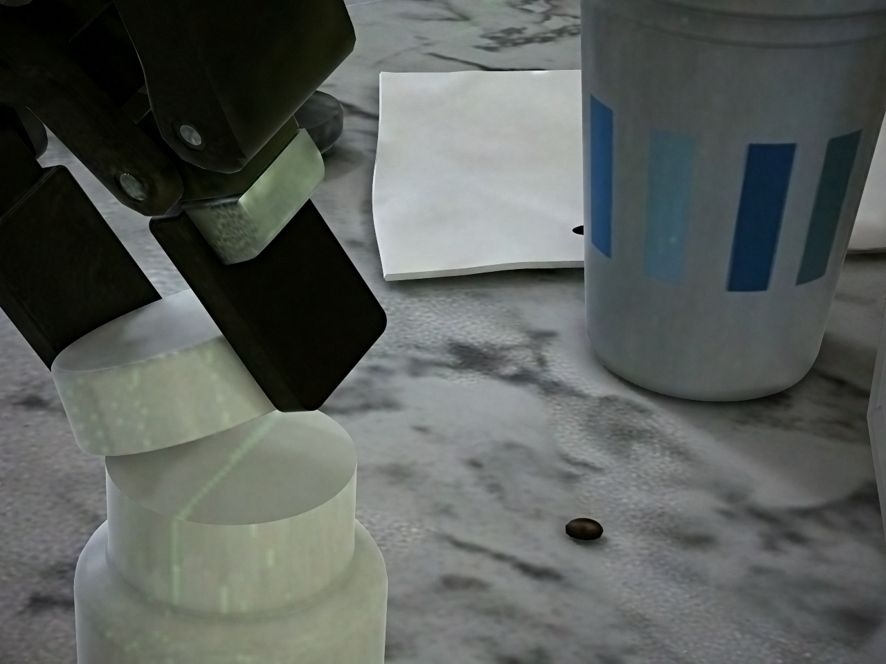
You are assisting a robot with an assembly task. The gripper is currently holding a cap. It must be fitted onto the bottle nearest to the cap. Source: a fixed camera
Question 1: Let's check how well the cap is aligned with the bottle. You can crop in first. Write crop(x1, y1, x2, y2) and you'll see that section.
crop(0, 154, 510, 664)
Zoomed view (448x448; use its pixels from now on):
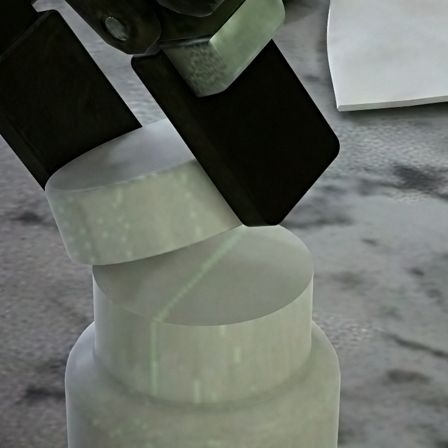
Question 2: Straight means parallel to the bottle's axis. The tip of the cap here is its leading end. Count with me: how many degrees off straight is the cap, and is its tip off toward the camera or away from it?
17 degrees, toward the camera.
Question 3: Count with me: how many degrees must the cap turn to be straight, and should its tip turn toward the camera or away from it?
17 degrees, away from the camera.
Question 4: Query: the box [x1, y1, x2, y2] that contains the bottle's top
[92, 207, 313, 325]
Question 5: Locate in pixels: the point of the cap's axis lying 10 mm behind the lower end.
(175, 159)
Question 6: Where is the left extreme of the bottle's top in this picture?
(92, 264)
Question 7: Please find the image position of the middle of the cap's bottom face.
(193, 211)
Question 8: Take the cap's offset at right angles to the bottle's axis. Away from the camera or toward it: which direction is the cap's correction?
Away from the camera.
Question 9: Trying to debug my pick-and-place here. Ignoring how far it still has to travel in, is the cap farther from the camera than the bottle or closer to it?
Closer
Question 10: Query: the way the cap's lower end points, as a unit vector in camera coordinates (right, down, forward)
[0.31, 0.92, 0.23]
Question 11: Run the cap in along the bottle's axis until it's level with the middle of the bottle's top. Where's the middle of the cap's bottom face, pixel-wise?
(194, 274)
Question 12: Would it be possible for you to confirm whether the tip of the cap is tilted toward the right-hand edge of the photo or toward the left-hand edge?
It is tilted toward the right-hand edge.
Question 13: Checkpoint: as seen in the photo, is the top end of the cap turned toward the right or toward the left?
left
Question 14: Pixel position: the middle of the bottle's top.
(203, 263)
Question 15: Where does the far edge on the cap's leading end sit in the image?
(205, 177)
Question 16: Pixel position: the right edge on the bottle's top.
(314, 262)
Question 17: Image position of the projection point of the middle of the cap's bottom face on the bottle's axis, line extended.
(203, 200)
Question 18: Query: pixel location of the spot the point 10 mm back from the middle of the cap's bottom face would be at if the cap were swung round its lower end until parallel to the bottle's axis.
(193, 162)
